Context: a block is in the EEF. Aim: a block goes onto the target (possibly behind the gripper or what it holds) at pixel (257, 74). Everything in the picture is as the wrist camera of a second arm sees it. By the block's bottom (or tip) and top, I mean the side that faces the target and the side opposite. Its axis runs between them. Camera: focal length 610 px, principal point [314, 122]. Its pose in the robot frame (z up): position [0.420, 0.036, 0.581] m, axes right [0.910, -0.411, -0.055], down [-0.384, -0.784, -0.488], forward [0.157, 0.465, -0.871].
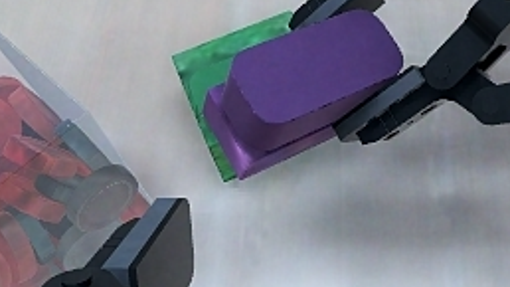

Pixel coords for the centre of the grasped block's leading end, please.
[293, 114]

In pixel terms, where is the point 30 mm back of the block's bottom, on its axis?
[314, 76]

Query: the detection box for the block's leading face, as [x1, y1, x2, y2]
[200, 55, 377, 181]

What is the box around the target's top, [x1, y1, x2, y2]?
[188, 33, 325, 118]

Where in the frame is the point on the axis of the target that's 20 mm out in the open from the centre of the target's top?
[250, 46]

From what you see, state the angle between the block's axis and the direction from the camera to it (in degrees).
29.6 deg

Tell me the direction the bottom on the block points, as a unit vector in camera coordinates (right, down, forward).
[-0.27, 0.42, 0.87]

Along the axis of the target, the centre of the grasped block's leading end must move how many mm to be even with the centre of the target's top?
14 mm

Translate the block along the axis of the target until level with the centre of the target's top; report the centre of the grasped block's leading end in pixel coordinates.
[296, 131]

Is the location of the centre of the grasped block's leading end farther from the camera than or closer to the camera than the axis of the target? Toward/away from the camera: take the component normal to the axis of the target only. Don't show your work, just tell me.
Closer

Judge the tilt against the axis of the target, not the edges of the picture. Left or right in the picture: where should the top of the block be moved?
Left

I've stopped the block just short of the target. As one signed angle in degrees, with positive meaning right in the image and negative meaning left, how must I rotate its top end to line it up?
-17.8°

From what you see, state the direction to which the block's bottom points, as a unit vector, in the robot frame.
[-0.27, 0.19, -0.94]

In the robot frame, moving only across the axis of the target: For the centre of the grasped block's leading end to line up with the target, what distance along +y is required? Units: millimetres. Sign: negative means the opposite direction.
+33

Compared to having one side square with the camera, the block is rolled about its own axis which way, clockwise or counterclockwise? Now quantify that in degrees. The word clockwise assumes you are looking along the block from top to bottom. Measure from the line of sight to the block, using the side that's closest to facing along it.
Clockwise, 33.6 deg

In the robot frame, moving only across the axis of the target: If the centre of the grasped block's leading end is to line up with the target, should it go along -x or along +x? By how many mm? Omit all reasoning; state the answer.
-x, 4 mm

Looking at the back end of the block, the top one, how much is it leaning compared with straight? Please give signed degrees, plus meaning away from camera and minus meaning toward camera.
-7.5°

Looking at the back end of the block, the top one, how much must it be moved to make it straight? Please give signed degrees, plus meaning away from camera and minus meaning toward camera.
+7.5°

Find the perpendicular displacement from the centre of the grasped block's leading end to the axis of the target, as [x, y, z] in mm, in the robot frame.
[-3.8, 32.8, 0.0]

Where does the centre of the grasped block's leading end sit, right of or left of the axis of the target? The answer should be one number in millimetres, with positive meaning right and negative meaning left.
+11

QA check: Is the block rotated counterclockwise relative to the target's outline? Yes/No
Yes
